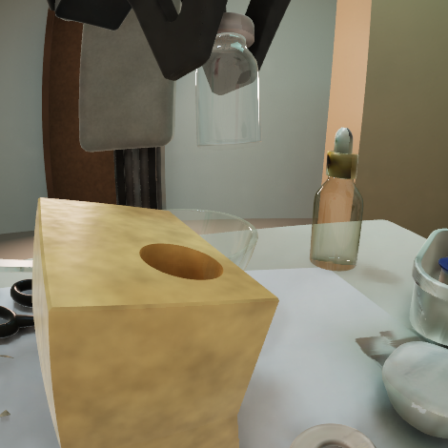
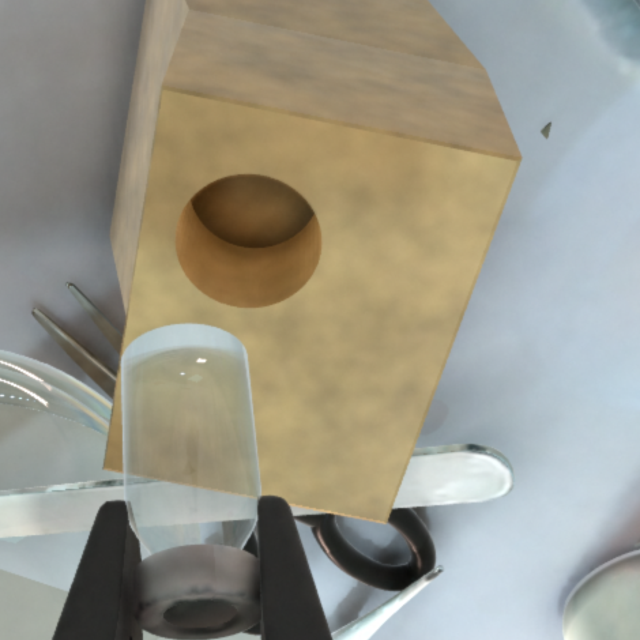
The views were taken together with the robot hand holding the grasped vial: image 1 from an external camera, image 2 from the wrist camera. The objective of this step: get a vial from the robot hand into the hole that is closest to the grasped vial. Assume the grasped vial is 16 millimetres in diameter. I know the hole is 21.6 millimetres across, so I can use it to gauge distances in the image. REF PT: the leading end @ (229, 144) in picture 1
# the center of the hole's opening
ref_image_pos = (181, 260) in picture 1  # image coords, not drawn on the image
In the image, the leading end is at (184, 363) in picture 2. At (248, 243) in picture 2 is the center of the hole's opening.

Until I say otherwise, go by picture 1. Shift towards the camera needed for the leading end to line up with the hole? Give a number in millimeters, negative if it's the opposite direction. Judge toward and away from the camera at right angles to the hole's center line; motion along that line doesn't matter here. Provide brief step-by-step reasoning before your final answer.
Picture 1: leading end at (229, 144), hole at (181, 260)
Picture 2: leading end at (184, 363), hole at (248, 243)
Let g be the gap along the axis, d the offset away from picture 1's camera, and s the offset to the right in picture 1
s ≈ 3.4 mm
In picture 1 it looks 30.2 mm out along the axis: 0.94 g + 0.35 d - 0.01 s = 30.2
In picture 2 it looks -6.2 mm across the axis (right is positive): -0.6 d - 0.8 s = -6.2
Solving: g = 30.0 mm, d = 5.8 mm
So: 5.8
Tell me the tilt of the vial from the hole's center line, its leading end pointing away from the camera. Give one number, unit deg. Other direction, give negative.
-11
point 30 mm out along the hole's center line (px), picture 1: (216, 140)
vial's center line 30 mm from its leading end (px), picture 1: (226, 38)
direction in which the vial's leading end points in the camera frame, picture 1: [0.05, 0.98, 0.21]
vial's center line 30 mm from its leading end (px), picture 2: (197, 581)
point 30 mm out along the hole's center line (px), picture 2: (235, 350)
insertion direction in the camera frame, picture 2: [0.09, -0.58, 0.81]
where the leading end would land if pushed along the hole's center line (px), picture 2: (204, 255)
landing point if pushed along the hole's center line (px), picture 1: (196, 255)
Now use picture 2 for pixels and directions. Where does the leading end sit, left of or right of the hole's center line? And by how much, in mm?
left, 6.1 mm
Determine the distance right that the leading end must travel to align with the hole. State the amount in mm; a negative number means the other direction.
6.1
